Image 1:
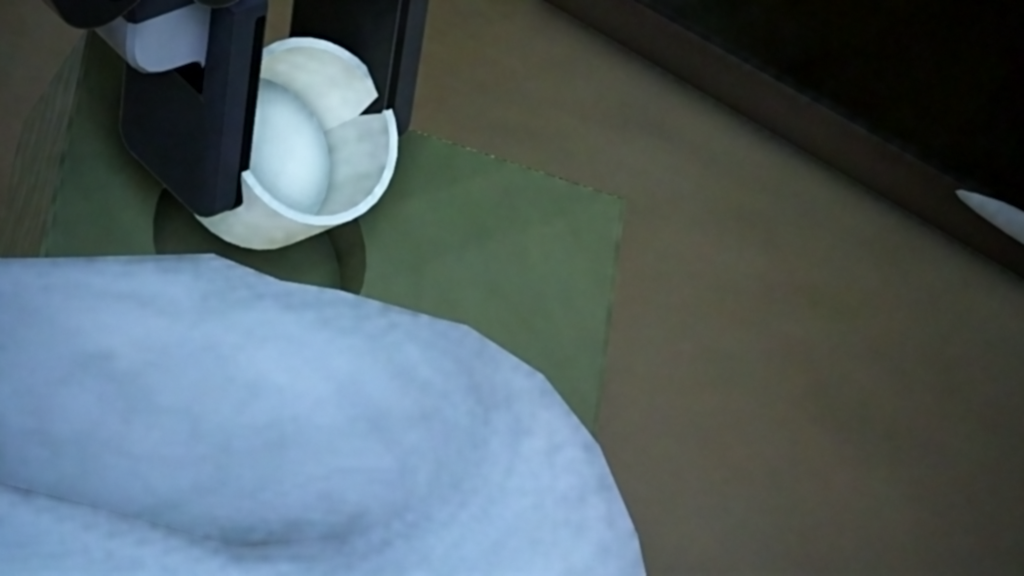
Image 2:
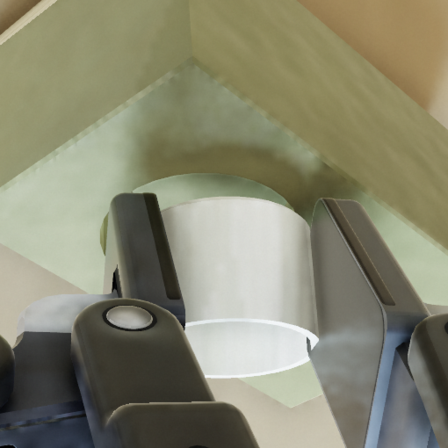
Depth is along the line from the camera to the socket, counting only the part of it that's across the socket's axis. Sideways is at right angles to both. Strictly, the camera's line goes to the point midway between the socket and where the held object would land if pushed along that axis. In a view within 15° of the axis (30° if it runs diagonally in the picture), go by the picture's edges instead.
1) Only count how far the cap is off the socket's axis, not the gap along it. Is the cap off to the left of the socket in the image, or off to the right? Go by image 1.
It's off to the left.

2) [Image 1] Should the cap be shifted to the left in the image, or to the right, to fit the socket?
It should be shifted to the right.

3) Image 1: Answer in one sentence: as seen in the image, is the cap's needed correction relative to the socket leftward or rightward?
Its needed correction is rightward.

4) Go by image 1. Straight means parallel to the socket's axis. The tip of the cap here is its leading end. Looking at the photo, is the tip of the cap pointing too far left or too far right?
It's pointing too far left.

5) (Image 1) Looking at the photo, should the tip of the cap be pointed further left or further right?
It should be pointed further right.

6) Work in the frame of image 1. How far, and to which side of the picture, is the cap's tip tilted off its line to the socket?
12° to the left

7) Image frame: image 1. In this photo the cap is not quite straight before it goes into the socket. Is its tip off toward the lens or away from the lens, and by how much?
Away from the lens, 4°

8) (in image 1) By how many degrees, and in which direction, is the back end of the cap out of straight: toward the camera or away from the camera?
4°, toward the camera

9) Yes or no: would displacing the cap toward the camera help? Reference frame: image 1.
Yes
